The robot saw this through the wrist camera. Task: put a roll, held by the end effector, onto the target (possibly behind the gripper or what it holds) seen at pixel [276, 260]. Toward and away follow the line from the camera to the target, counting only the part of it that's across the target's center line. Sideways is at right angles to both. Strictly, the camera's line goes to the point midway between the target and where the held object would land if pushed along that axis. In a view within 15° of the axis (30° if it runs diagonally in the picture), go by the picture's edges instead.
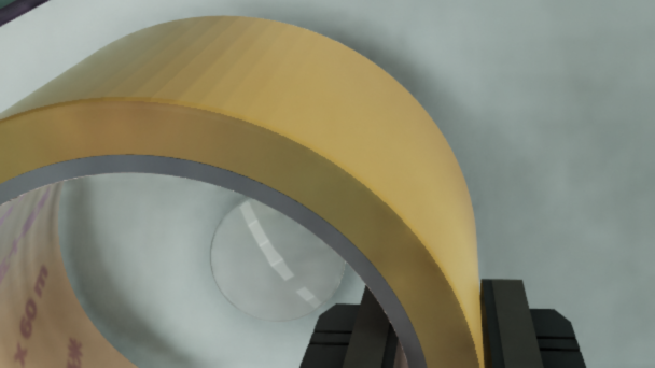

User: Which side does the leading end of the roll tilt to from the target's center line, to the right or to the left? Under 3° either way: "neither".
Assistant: neither

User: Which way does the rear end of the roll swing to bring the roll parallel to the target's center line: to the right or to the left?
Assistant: right

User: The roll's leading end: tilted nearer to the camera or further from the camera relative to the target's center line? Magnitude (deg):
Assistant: 12° nearer

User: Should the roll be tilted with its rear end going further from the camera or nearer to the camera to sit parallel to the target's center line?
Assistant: nearer

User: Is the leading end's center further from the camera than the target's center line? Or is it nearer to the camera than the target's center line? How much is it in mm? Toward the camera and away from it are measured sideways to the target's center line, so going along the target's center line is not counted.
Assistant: 3 mm nearer

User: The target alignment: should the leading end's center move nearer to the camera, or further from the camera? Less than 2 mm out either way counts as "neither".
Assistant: further

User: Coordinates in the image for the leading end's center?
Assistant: [241, 246]

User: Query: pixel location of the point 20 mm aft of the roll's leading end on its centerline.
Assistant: [217, 293]

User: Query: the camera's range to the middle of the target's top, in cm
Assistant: 20.4 cm

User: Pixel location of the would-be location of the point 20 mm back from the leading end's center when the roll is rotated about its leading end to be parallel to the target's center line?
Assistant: [228, 273]

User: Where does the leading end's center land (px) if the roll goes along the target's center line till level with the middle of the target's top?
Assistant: [247, 233]

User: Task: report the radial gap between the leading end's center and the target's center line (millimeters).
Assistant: 9
